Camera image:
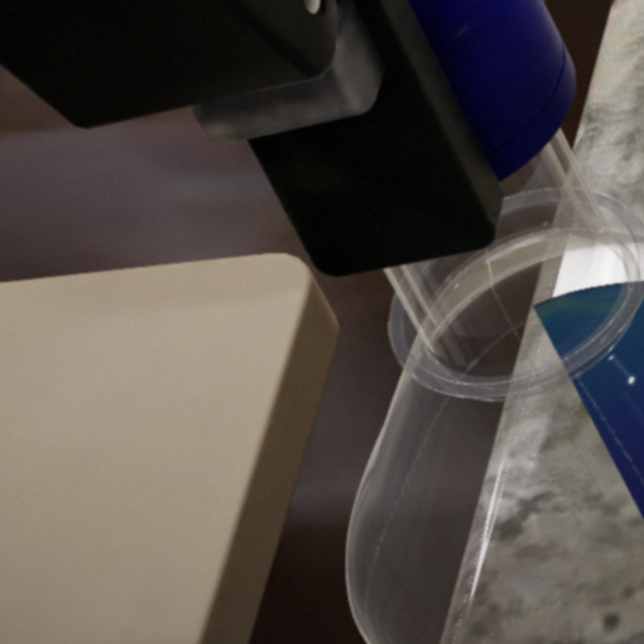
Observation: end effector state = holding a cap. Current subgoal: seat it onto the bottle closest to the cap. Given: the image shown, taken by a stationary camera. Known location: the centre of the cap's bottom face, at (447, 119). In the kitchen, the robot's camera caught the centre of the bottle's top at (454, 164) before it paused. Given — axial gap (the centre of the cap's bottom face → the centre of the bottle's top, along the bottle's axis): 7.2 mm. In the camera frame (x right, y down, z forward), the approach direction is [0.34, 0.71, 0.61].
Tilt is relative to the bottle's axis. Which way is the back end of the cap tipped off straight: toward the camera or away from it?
The back end is tipped away from the camera.
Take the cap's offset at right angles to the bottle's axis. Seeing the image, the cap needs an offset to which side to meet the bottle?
The left
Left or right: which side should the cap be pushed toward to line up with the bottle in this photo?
left
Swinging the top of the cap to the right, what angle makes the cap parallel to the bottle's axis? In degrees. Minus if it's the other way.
-1.2
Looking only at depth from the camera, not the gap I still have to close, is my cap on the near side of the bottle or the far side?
It's on the near side.
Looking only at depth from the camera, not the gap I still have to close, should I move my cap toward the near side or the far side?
Toward the far side.
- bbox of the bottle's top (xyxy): [349, 85, 558, 245]
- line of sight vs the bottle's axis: 51.2°
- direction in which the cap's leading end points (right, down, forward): [0.34, 0.75, 0.57]
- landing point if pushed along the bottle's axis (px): (470, 164)
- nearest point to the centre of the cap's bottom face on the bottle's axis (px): (431, 119)
